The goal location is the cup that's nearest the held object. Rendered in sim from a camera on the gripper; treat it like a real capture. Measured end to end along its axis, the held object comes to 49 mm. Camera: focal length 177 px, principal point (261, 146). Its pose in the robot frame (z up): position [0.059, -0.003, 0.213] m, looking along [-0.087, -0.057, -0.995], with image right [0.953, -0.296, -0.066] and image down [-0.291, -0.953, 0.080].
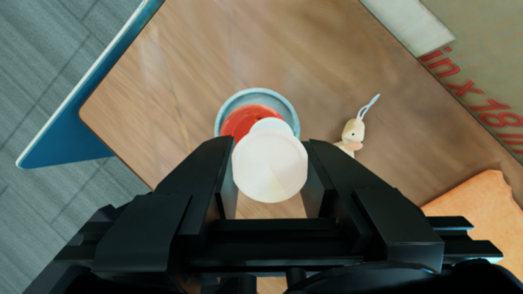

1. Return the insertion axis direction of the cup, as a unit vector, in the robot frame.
[0.00, 0.00, -1.00]

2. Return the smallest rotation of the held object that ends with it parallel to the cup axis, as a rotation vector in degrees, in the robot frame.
[-9, 3, 0]

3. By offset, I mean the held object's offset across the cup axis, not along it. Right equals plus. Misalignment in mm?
11.1 mm

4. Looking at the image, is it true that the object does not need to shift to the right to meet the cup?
Yes

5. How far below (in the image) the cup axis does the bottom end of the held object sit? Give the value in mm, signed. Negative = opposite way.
0.2

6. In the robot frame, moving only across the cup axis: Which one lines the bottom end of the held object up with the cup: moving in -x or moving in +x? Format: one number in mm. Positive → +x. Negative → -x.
-10.6

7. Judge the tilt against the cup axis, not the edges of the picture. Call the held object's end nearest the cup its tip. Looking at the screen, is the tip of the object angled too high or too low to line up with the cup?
Too high

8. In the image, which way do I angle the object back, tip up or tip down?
Tip down

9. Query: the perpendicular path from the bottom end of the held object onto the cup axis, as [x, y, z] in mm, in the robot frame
[-10.6, 3.5, 0.0]

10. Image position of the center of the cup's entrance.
(254, 139)

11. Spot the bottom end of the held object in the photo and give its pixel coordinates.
(270, 140)

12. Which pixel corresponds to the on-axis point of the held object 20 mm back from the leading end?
(270, 148)

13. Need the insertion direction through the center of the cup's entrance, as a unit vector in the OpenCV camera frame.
[0.07, -0.08, 0.99]

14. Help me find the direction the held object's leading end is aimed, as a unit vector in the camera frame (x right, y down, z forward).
[0.06, -0.24, 0.97]

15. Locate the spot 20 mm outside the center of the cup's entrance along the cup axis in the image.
(250, 141)

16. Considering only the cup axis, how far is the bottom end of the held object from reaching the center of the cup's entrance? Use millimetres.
Hard to tell when looking along the axis: probably 0 to 6 mm. A look from the side would help.

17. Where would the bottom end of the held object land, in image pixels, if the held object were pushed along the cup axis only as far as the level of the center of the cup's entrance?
(270, 140)

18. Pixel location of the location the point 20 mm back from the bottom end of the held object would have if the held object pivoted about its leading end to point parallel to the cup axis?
(270, 142)
